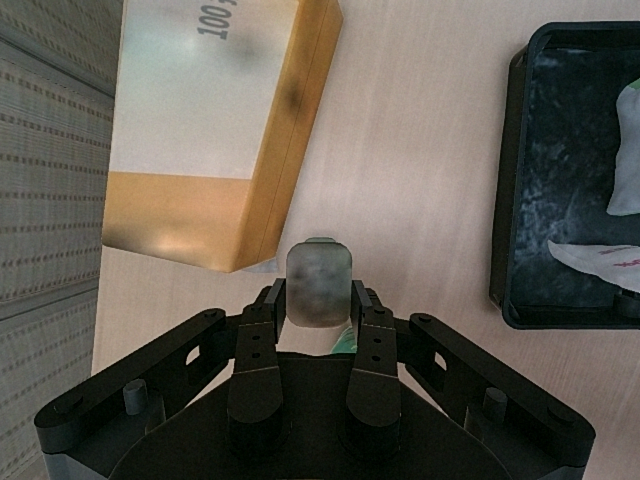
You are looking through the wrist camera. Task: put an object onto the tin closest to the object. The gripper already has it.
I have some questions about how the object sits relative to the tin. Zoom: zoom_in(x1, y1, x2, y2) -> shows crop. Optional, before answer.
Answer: zoom_in(240, 120, 450, 330)
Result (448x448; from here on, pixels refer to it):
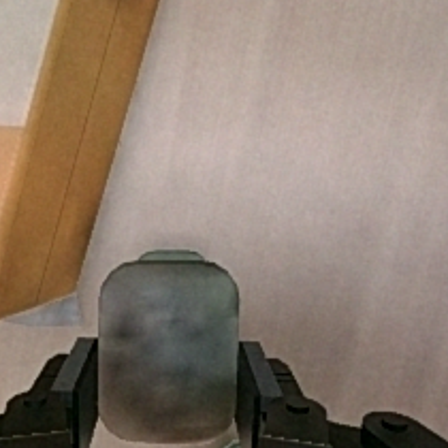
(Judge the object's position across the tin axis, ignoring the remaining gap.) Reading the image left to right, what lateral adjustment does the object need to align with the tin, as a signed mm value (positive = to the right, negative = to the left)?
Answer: -2 mm
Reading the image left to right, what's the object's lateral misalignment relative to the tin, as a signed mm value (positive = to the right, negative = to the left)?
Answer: +2 mm
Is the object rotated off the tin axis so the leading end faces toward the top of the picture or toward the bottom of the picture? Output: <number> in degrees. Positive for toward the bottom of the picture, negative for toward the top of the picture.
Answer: 0
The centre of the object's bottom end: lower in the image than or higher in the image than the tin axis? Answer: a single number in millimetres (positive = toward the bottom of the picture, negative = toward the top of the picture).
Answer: -13
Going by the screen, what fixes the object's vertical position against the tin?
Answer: Bring it lower
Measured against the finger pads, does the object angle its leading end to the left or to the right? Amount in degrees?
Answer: Hard to tell from this view: somewhere between 32 degrees left and 4 degrees right. I'd look again from closer, or from another side.
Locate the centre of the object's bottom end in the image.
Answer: (167, 351)
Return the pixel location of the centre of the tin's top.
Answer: (170, 303)
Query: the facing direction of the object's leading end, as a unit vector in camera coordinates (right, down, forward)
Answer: [0.01, -0.13, 0.99]
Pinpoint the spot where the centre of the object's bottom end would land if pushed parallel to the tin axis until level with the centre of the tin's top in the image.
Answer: (174, 278)
